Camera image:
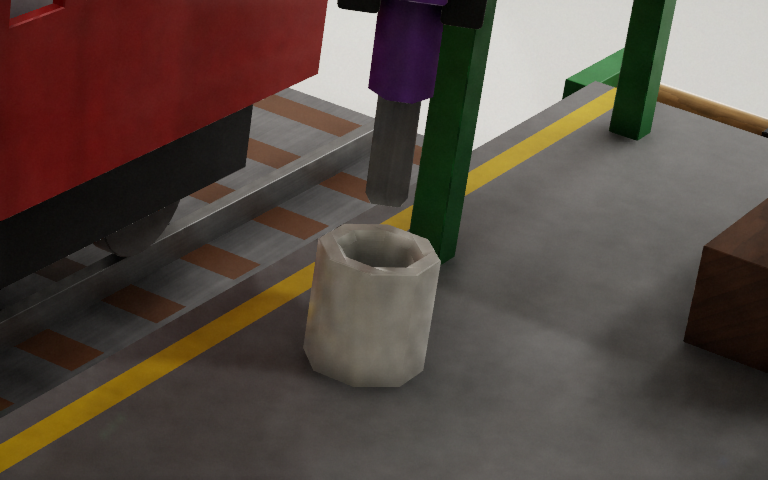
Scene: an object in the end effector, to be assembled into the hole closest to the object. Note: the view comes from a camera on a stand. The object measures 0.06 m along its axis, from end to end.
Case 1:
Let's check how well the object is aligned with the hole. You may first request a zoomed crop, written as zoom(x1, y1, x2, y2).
zoom(170, 0, 470, 300)
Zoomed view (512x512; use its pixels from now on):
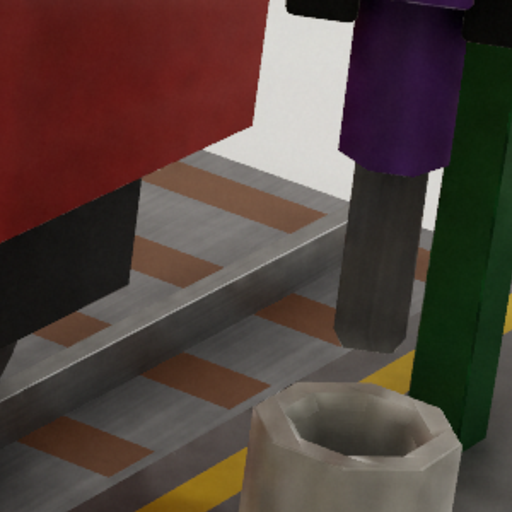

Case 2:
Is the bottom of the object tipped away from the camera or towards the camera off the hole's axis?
Away

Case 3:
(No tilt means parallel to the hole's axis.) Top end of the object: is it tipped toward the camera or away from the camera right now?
toward
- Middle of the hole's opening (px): (357, 424)
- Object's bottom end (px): (369, 339)
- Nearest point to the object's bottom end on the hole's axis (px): (371, 337)

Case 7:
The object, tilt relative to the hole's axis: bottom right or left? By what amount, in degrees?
Right, 0.7°
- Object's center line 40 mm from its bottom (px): (412, 16)
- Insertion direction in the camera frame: [-0.14, 0.90, 0.42]
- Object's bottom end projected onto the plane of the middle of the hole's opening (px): (355, 426)

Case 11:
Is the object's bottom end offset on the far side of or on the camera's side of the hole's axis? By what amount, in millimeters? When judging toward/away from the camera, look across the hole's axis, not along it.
Camera's side, 0.7 mm
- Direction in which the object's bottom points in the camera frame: [-0.11, 0.84, 0.53]
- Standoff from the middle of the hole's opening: 10.7 mm
